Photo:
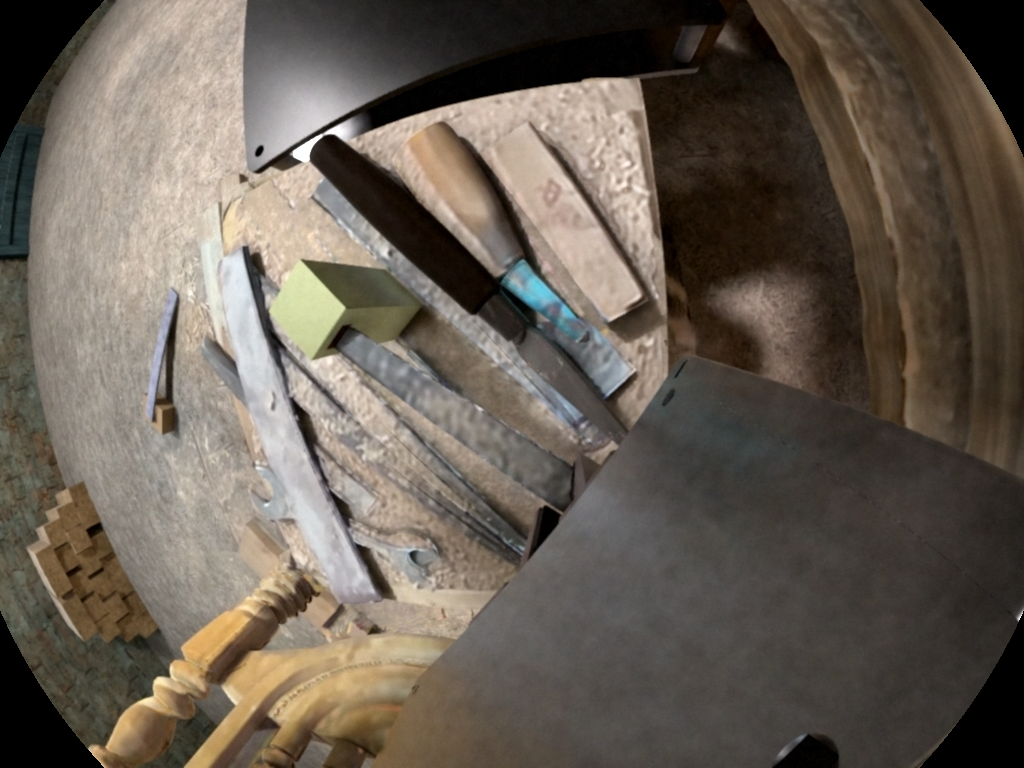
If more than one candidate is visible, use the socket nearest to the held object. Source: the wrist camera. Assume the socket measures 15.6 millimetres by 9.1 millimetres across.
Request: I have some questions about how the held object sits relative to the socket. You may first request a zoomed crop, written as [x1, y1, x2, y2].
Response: [320, 290, 440, 410]
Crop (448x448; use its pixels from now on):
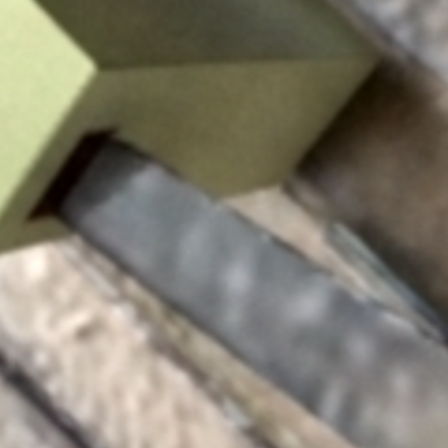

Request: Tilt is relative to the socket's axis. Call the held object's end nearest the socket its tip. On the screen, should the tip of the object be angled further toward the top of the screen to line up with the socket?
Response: Yes

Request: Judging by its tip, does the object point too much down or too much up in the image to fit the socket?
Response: down

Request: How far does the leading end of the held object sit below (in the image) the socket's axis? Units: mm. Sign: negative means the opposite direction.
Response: -2

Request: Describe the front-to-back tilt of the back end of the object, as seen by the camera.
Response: Leaning toward the camera

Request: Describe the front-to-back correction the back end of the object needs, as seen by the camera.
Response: Leaning away from the camera

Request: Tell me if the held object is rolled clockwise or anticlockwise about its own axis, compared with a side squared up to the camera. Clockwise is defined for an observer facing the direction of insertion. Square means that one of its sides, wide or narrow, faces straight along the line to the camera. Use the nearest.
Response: anticlockwise

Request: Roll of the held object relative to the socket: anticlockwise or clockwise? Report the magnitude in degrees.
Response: clockwise, 14.4°

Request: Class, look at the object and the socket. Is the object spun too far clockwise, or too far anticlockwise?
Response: clockwise

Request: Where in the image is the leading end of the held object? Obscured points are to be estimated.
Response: x=89, y=177

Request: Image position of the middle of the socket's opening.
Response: x=71, y=174

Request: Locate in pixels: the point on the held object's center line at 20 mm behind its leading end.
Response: x=200, y=254

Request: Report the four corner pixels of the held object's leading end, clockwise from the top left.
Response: x=101, y=129, x=128, y=139, x=78, y=223, x=51, y=216

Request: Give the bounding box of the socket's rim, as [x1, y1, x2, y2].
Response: [23, 128, 120, 222]

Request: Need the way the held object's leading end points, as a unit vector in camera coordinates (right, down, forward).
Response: [-0.84, -0.54, 0.05]

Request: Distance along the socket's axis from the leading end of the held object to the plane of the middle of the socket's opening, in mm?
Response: 2 mm

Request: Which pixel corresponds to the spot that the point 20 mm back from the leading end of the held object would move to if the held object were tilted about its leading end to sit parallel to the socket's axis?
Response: x=188, y=279

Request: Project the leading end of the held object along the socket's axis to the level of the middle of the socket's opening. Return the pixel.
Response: x=79, y=165
